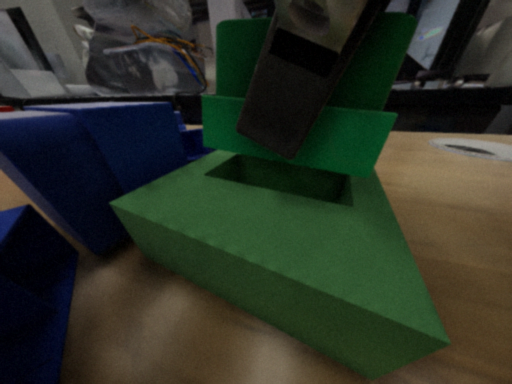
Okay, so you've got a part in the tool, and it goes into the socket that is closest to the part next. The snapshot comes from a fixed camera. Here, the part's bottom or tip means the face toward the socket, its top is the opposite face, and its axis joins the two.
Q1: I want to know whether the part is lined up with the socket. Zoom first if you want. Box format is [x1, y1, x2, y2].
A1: [150, 50, 430, 330]
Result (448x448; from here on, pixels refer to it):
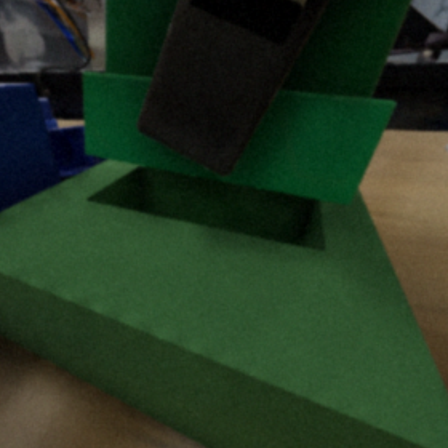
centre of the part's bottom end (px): [211, 165]
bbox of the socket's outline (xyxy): [84, 165, 326, 252]
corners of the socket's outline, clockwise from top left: [84, 200], [139, 165], [319, 190], [326, 252]
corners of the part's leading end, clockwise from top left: [83, 154], [136, 143], [320, 175], [351, 206]
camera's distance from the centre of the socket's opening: 7.8 cm
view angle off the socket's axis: 65°
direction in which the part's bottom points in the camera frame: [-0.11, 0.89, 0.44]
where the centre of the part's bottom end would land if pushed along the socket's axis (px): [209, 196]
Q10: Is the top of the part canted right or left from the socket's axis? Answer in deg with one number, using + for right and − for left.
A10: 6
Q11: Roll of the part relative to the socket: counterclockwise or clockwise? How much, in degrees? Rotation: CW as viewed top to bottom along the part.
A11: counterclockwise, 5°
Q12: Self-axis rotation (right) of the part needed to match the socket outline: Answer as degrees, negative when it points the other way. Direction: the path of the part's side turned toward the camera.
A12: -5
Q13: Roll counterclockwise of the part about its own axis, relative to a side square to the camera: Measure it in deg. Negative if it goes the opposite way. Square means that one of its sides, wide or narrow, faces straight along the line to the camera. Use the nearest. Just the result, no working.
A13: -9
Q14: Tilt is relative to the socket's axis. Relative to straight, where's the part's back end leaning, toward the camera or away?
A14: It's leaning away from the camera.
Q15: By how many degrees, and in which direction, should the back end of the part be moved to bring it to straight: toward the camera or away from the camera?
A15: 8°, toward the camera
